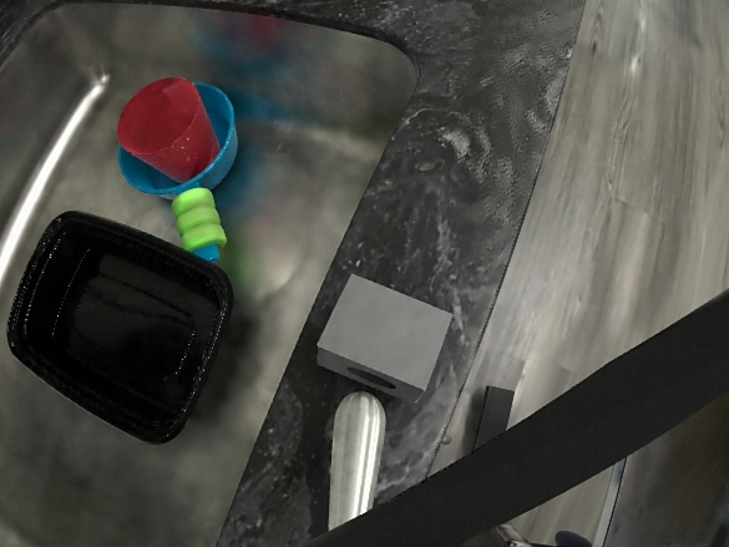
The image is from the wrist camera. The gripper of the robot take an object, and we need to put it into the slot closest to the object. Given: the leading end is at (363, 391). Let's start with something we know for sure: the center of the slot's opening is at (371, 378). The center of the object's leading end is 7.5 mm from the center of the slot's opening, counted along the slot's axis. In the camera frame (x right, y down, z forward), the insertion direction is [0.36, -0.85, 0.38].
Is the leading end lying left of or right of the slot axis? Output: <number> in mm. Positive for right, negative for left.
-0.7
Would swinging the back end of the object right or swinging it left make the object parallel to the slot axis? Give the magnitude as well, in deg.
15° left
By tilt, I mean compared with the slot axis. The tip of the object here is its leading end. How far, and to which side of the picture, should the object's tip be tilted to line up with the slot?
15° to the right
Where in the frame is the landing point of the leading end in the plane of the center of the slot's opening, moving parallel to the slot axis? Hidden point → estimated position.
(370, 375)
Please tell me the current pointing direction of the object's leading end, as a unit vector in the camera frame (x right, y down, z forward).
[0.09, -0.85, 0.52]
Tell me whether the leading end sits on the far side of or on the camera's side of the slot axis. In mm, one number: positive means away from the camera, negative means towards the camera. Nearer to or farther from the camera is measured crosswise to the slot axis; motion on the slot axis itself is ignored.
-2.1
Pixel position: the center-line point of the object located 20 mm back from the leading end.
(358, 437)
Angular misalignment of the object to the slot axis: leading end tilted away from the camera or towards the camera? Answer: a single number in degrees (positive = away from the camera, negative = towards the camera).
10
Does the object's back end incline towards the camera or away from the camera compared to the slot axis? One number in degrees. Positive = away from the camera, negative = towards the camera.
-10
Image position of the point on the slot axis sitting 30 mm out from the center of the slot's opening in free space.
(343, 443)
